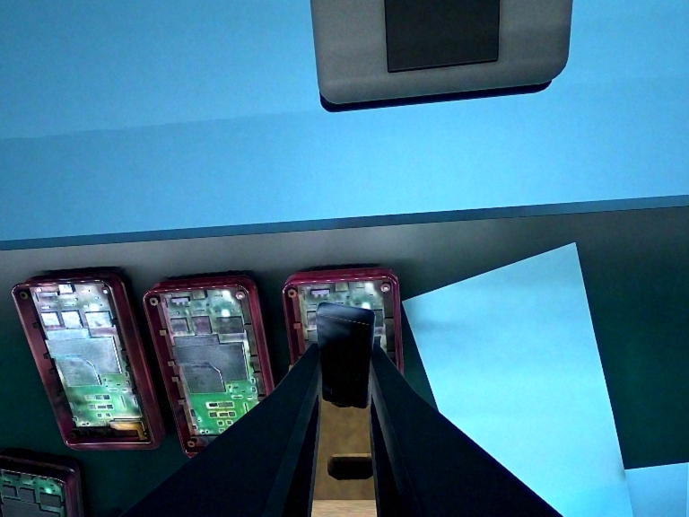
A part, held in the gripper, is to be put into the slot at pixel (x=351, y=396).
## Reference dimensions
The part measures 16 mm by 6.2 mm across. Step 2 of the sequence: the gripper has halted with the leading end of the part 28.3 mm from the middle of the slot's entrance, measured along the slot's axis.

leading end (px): [345, 399]
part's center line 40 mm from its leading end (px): [345, 325]
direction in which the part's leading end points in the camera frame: [0.00, 0.76, 0.65]
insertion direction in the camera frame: [0.12, 0.69, 0.72]
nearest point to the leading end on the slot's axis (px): [343, 364]
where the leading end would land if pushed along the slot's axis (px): [353, 428]
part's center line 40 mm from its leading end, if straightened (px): [327, 337]
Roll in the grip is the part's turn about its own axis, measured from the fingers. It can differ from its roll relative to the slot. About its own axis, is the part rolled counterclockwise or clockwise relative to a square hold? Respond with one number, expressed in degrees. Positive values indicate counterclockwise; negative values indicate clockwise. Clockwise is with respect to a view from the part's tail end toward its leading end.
-13
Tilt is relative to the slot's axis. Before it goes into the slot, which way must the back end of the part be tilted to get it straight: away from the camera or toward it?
The back end must be tilted 4° toward the camera.
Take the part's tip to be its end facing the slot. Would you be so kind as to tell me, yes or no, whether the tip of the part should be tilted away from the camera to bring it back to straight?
Yes
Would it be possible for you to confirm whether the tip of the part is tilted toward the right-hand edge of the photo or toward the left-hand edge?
It is tilted toward the left-hand edge.
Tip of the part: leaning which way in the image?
Left
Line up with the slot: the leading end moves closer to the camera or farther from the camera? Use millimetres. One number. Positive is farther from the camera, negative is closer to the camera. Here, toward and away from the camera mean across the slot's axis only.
12.7
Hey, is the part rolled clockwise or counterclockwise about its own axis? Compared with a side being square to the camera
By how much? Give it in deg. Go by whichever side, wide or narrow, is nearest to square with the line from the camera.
clockwise, 13 deg
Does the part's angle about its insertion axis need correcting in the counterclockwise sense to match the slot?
Yes.
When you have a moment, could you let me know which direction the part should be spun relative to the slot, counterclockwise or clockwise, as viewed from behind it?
Counterclockwise
